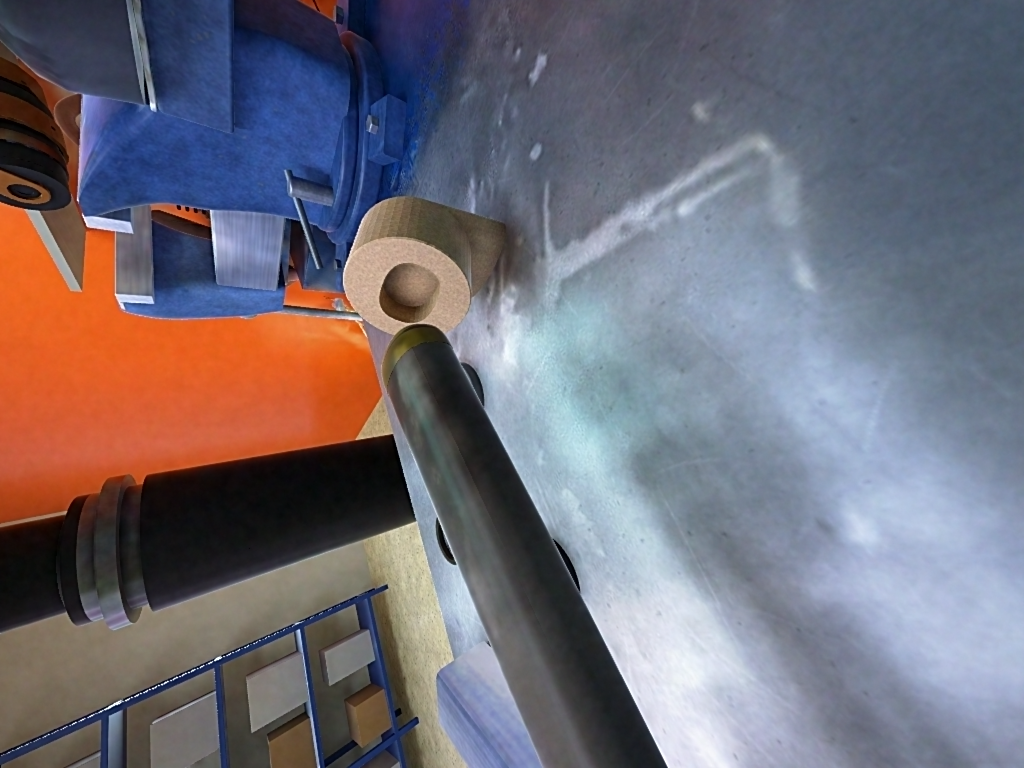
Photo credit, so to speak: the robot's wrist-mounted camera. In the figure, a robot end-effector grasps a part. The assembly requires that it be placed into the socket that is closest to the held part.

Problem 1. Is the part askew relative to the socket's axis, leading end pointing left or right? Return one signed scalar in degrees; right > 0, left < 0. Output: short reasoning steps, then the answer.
Leading end at [410, 350]
50 mm back along its center line: [466, 472]
If it were straight, that would be at [392, 486]
The difference has a component of 72.4 px right
At about 3.63 px/mm, that's 72.4 / 3.63 = 19.9 mm
Its rear end leans asin(19.9 / 50) = 23° that way, so its leading end points left
Answer: -23
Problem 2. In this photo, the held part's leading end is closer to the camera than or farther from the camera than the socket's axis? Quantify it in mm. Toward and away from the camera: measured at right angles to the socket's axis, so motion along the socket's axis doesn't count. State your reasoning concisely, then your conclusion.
Leading end at [410, 350], socket at [409, 295]
Gap along the axis ≈ 35.9 mm
Pushed straight in, it lands at [418, 287]
Its miss has a component of 9.3 px closer to the camera
Scale that way ≈ 1.89 px/mm
Offset = 9.3 / 1.89 = 4.9 mm
Answer: 4.9 mm closer
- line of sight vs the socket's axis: 39°
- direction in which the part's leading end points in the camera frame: [-0.46, -0.75, 0.47]
